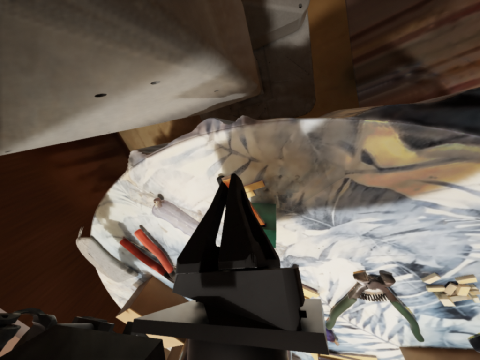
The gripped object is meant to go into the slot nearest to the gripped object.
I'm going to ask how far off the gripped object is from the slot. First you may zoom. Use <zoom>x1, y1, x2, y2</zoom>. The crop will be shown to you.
<zoom>210, 170, 310, 270</zoom>
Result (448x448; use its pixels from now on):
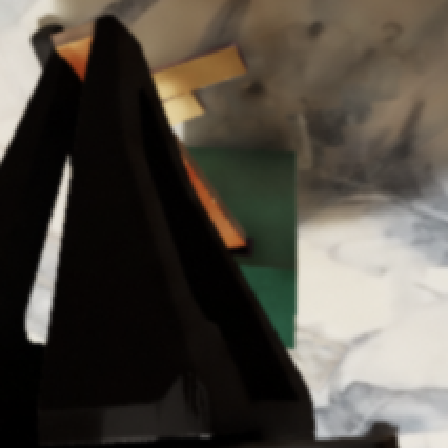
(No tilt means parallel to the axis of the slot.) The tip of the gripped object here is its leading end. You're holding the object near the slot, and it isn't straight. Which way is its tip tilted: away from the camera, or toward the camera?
away
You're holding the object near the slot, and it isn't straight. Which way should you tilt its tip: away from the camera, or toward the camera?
toward
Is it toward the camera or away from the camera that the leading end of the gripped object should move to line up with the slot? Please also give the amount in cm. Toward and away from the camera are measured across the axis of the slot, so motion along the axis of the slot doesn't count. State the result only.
Away, 0.2 cm
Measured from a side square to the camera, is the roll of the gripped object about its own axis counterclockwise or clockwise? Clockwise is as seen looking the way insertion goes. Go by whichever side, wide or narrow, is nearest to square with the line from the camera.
Clockwise
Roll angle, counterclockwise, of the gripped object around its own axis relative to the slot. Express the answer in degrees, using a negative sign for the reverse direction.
3
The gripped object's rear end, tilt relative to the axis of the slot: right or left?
Left
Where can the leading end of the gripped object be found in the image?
(226, 241)
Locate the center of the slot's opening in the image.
(223, 244)
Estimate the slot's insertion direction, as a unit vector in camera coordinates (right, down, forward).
[0.08, 0.89, 0.44]
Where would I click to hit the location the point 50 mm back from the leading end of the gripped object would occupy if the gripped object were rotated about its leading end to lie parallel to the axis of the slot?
(223, 88)
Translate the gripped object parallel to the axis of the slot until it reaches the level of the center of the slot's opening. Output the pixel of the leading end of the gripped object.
(227, 250)
